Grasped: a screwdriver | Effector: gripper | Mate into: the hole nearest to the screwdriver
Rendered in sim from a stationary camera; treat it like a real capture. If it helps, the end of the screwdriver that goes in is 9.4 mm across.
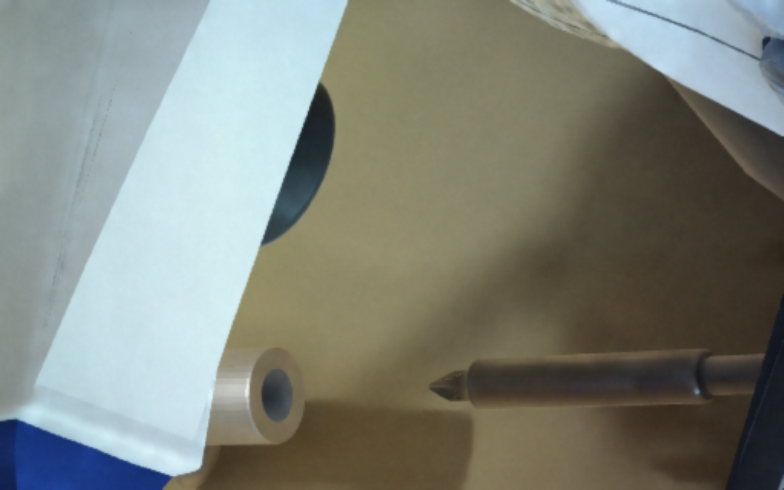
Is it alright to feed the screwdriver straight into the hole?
Not yet. Tilt the screwdriver's rear end 4 deg to the far side, pivoting on its leading end. Move the screwdriver 0.9 mm toward the bottom of the picture and 7.6 mm to the near side. Then slide it straight in.
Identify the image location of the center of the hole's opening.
[277, 395]
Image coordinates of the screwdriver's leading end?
[430, 386]
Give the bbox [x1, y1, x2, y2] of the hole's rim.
[261, 368, 292, 421]
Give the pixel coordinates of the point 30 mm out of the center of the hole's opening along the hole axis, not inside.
[409, 391]
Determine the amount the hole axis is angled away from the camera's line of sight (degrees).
54 deg
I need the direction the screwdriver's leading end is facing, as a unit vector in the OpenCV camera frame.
[-0.80, 0.07, 0.60]
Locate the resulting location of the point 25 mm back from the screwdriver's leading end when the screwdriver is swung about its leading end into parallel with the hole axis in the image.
[547, 383]
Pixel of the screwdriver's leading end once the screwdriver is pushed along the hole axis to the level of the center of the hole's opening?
[300, 390]
